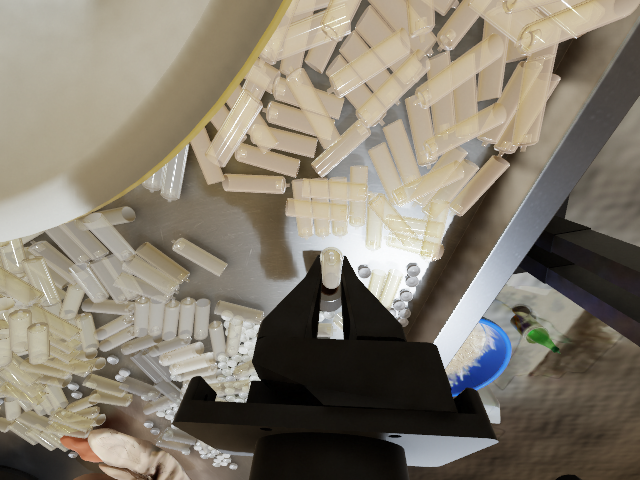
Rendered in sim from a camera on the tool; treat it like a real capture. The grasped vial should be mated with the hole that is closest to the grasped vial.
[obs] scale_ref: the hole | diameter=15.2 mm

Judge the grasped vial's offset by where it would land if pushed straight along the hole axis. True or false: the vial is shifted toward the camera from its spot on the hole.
True
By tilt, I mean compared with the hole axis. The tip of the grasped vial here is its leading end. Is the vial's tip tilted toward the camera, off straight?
No.
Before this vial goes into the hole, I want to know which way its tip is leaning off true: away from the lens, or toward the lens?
Away from the lens
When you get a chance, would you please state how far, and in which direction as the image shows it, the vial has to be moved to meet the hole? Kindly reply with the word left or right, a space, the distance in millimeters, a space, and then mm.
left 1.9 mm
